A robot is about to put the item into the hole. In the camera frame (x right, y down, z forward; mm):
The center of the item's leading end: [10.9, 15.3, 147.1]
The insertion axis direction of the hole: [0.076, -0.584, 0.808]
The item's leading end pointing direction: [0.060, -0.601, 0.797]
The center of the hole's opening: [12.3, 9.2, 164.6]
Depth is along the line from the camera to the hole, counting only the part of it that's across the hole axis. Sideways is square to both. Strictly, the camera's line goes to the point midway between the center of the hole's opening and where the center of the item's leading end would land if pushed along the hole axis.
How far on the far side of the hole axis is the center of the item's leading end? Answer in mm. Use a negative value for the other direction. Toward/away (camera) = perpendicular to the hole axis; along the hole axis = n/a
-5

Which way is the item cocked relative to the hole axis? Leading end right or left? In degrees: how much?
left, 1 deg

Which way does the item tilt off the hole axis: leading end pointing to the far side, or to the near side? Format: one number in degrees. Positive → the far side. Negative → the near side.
-1
